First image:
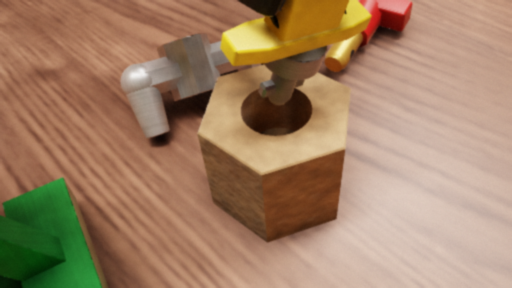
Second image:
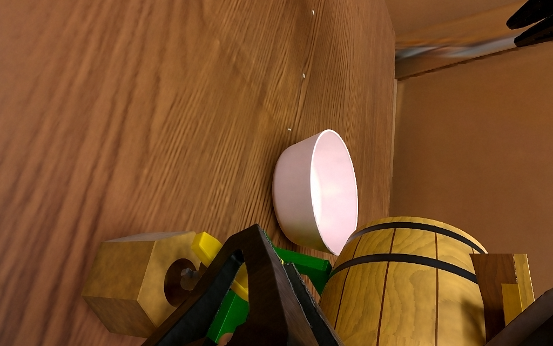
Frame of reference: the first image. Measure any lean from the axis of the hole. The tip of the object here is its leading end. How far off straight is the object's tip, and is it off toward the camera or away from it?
5°, away from the camera
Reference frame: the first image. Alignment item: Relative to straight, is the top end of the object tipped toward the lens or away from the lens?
The top end is tipped 5° toward the lens.
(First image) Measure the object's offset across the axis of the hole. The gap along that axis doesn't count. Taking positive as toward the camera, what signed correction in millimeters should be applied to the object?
+1 mm
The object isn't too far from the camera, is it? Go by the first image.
Yes, it is.
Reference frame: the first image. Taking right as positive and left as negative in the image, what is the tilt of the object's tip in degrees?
-14°
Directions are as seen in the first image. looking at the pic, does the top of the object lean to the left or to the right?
right
